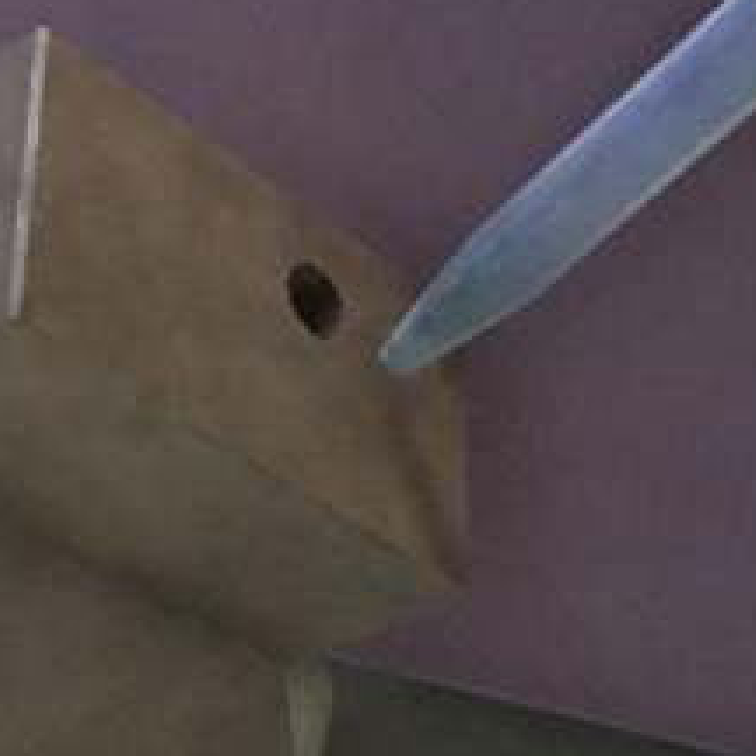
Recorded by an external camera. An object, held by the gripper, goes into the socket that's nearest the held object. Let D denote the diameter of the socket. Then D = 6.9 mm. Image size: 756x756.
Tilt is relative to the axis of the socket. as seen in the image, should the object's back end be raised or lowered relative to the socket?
it should be lowered.
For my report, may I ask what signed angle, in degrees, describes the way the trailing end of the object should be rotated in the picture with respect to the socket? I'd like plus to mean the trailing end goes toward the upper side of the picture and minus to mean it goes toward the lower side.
-12.6°
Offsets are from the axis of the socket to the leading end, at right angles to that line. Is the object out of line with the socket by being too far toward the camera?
No
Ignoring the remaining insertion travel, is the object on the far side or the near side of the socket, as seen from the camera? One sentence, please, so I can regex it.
It is on the far side.
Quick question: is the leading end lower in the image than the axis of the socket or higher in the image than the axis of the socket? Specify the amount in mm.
lower, 7 mm
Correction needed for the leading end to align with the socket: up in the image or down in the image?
up
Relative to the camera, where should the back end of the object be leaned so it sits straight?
Away from the camera
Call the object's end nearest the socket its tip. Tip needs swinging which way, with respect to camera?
Toward the camera.
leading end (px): [397, 359]
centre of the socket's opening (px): [316, 301]
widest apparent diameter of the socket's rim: 85 px
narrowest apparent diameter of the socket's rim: 48 px
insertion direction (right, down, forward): [-0.62, 0.33, 0.72]
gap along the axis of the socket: 3 mm
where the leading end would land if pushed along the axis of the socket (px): [368, 373]
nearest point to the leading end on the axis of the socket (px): [344, 287]
